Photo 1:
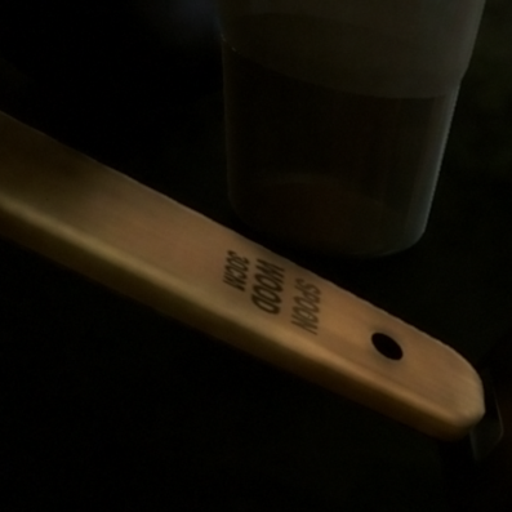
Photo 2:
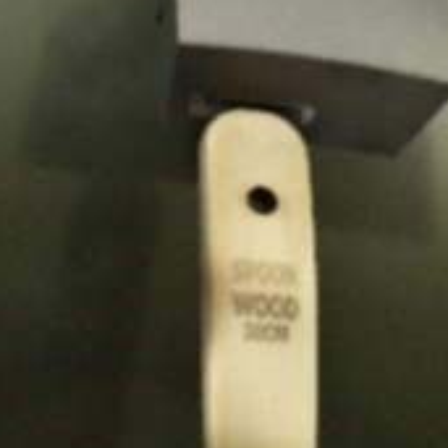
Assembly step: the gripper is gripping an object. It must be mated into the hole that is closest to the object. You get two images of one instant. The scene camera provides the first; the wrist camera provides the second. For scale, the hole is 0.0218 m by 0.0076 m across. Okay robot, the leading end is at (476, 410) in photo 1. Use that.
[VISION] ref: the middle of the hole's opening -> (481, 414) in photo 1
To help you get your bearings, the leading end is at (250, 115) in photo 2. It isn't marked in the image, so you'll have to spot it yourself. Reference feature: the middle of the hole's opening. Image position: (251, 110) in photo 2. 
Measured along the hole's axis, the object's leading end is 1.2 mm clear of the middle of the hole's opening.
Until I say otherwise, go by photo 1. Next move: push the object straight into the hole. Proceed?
Not yet. Swing the object's back end 4 degrees up in the image, pivoting on its leading end. Twist it 8 degrees counterclockwise, as seen from its back end. Then push it straight in.
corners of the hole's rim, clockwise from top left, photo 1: (488, 367), (502, 434), (475, 463), (462, 396)
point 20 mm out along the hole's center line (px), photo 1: (388, 357)
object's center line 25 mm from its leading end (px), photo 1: (352, 347)
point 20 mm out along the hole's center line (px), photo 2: (255, 195)
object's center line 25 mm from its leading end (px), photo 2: (257, 227)
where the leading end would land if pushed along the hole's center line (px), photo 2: (250, 110)
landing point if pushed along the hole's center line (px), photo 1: (481, 413)
